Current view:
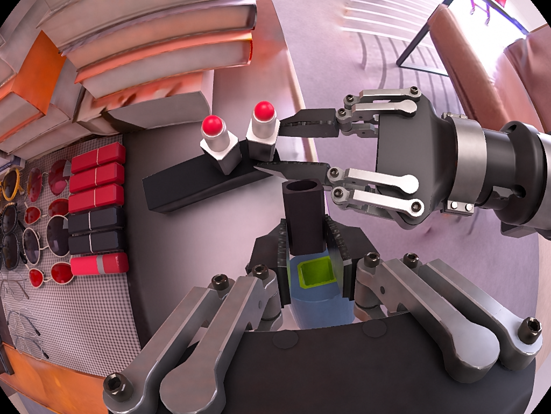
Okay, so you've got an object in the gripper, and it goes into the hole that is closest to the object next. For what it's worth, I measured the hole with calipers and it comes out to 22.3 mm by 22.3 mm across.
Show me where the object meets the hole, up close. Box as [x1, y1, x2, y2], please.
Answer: [210, 150, 400, 340]
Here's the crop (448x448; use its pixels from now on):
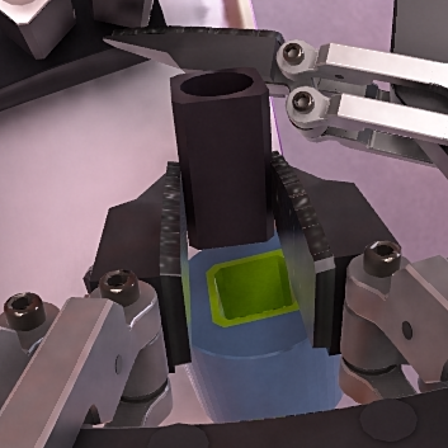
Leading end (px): (228, 228)

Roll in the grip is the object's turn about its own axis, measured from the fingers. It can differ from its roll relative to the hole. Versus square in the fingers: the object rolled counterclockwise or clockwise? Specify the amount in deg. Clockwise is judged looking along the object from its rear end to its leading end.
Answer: 1.3 deg counterclockwise
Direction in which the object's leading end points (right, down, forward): [0.13, 0.91, 0.39]

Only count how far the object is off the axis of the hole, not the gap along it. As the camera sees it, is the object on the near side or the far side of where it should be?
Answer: the near side
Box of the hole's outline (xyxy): [213, 253, 300, 321]

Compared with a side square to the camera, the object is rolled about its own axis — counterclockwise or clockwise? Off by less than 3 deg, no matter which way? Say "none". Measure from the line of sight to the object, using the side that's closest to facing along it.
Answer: Counterclockwise
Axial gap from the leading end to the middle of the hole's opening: 25.8 mm
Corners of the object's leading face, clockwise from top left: (188, 212), (260, 204), (273, 245), (192, 255)

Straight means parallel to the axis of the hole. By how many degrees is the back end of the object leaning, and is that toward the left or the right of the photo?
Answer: 7.5°, toward the right.
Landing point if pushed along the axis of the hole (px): (244, 298)
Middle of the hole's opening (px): (254, 285)
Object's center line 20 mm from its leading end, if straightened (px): (212, 162)
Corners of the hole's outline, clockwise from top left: (213, 269), (283, 253), (300, 303), (221, 321)
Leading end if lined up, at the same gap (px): (239, 216)

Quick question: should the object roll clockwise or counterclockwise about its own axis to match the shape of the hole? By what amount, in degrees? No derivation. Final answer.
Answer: 0.5 deg counterclockwise

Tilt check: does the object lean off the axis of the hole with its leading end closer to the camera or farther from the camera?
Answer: Closer
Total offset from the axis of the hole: 5.4 mm
